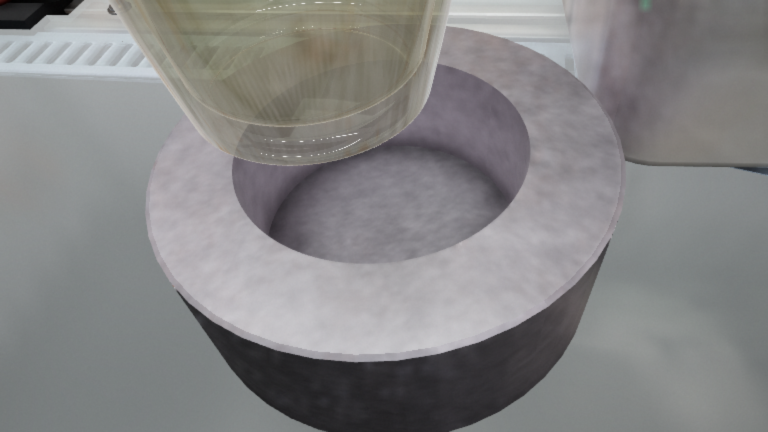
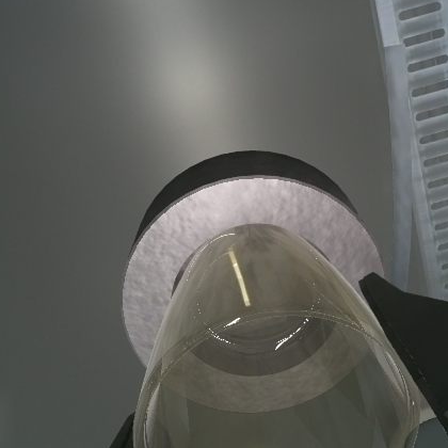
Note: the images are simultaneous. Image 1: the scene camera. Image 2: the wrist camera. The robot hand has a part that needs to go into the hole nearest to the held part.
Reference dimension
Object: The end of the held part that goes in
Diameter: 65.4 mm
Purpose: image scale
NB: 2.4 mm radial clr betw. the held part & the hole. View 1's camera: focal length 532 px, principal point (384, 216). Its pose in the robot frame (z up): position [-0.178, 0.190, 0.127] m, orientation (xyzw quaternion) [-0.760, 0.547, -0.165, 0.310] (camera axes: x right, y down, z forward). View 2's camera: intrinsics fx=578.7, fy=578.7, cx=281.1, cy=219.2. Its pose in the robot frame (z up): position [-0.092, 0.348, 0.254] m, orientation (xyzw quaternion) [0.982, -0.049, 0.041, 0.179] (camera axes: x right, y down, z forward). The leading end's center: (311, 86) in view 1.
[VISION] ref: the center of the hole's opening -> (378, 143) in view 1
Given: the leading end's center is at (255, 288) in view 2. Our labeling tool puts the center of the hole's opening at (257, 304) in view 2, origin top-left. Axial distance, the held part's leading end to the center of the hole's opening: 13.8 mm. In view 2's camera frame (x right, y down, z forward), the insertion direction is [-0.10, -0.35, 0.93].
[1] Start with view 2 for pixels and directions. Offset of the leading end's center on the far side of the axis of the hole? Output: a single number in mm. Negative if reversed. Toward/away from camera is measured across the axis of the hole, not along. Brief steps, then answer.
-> View 2: leading end at (255, 288), hole at (257, 304)
View 1: leading end at (311, 86), hole at (378, 143)
Let g be the gap along the axis, d the offset away from view 2's camera, and s the offset to the right in view 2
s ≈ 0.0 mm
In view 2 it looks -6.3 mm out along the axis: 0.48 g + 0.88 d = -6.3
In view 1 it looks 14.5 mm out along the axis: 0.75 g - 0.28 d + 0.6 s = 14.5
Solving: g = 13.8 mm, d = -14.7 mm
Answer: -14.7
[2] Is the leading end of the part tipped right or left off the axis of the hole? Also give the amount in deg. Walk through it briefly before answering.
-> Leading end at (255, 288)
50 mm back along its center line: (268, 366)
If it were straight, that would be at (264, 364)
The difference has a component of 3.7 px right
At about 3.32 px/mm, that's 3.7 / 3.32 = 1.1 mm
Its tail end leans asin(1.1 / 50) = 1° that way, so its leading end points left
Answer: 1° left
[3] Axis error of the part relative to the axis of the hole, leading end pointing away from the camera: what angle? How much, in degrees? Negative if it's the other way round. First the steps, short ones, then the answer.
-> Leading end at (255, 288)
50 mm back along its center line: (268, 366)
If it were straight, that would be at (264, 364)
The difference has a component of 2.7 px farther from the camera
At about 2.8 px/mm, that's 2.7 / 2.8 = 1.0 mm
Its tail end leans asin(1.0 / 50) = 1° that way, so its leading end points closer to the camera
Answer: -1
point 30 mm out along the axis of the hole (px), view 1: (363, 27)
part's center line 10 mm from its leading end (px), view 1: (304, 47)
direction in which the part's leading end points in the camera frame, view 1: [0.06, 0.66, 0.75]
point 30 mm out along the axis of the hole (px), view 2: (261, 344)
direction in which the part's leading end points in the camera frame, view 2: [-0.12, -0.36, 0.92]
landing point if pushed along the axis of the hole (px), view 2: (253, 272)
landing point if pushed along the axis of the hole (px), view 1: (322, 133)
